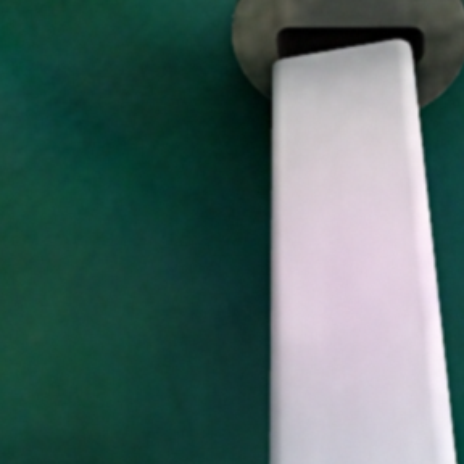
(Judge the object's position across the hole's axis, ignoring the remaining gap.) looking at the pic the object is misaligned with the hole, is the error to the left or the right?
to the left
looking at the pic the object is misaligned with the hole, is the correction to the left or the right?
to the right
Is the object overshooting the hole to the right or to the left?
left
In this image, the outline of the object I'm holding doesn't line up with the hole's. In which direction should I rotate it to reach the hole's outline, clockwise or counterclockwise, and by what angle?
Clockwise, 10°.
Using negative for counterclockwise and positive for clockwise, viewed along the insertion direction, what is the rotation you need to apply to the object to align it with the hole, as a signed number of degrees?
+10°
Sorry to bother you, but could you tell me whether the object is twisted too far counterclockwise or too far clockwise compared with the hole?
Counterclockwise
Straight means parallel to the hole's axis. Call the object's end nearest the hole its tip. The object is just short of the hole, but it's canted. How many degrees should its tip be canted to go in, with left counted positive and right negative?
-3°
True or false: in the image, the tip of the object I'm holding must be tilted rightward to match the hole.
True
